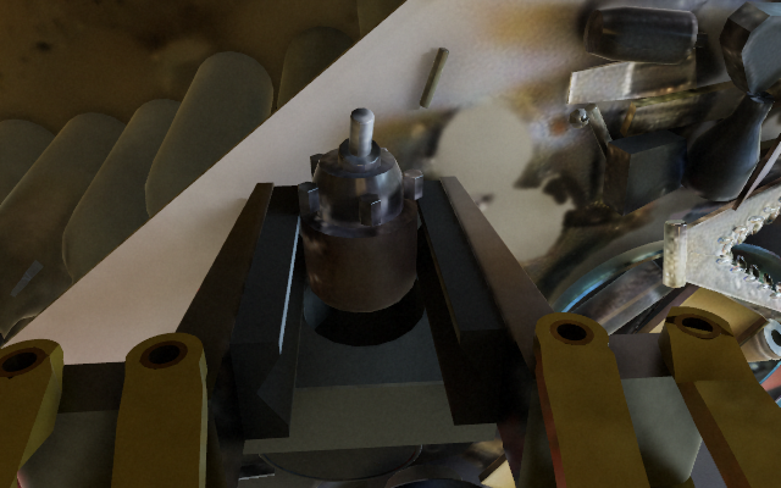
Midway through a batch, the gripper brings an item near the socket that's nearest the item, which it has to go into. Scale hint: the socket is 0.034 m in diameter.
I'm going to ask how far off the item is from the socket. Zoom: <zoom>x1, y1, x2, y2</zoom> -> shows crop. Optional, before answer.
<zoom>160, 10, 570, 420</zoom>
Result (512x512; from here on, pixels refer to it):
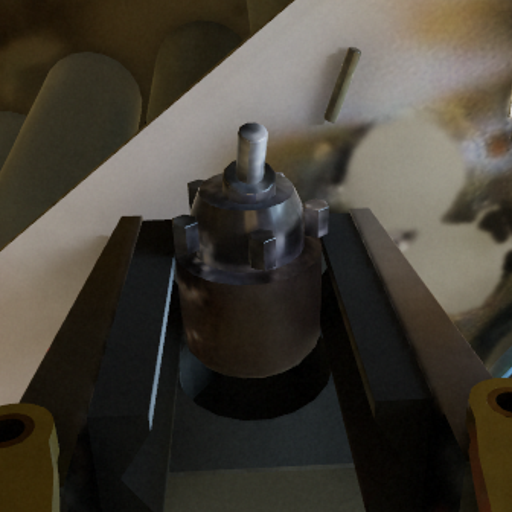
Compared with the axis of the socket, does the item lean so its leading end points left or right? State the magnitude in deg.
0°
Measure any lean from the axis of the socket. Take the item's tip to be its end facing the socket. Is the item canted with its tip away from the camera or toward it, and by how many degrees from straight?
Tip toward the camera, 4°
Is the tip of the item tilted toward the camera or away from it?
toward
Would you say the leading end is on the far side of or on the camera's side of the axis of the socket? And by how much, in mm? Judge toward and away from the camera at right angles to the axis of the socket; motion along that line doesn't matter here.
0.1 mm to the far side
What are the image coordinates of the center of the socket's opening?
[254, 361]
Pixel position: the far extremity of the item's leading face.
[250, 302]
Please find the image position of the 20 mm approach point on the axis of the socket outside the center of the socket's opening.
[251, 290]
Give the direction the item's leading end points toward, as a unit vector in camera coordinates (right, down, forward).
[0.01, 0.83, 0.55]
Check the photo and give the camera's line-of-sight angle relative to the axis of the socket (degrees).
46
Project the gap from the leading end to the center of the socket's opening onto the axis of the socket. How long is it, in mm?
6.8 mm
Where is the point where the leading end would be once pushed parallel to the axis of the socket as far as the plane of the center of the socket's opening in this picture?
[253, 361]
